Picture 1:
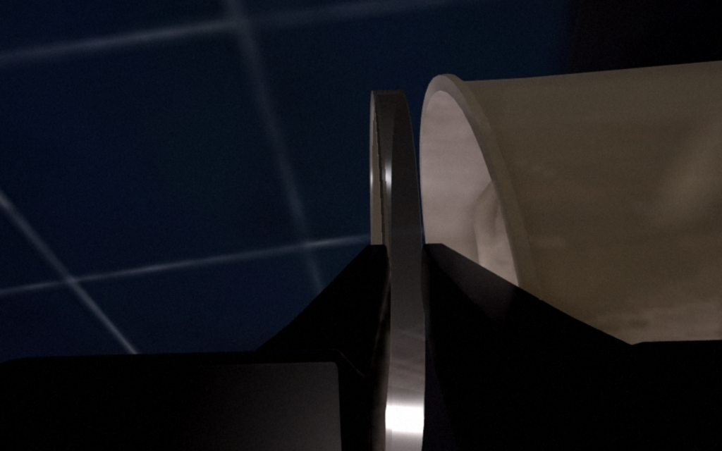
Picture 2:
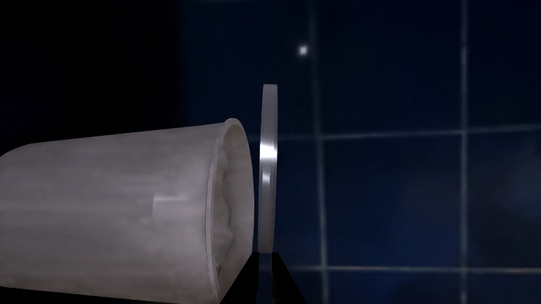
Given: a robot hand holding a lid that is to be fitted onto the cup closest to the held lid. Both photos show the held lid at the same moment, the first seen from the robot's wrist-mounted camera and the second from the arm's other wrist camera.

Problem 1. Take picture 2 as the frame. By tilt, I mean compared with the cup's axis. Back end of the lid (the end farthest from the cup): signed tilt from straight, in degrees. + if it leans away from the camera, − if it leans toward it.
7°
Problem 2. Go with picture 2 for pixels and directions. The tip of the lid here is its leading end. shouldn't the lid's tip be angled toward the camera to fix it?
no
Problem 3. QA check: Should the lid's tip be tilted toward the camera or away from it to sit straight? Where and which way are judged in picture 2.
The tip should be tilted 7° away from the camera.
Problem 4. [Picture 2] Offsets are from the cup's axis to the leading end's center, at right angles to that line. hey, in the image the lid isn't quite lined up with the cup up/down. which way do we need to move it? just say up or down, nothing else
down
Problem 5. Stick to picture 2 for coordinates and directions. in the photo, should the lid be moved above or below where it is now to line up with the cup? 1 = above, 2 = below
2
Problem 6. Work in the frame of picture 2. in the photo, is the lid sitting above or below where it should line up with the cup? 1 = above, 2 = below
1
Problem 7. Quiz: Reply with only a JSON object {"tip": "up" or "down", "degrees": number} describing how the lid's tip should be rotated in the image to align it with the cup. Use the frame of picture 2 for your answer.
{"tip": "down", "degrees": 3}
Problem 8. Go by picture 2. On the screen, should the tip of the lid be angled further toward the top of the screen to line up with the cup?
No
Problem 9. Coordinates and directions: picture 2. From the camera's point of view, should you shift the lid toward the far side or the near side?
The near side
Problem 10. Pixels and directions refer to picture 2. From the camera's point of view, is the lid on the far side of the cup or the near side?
The far side
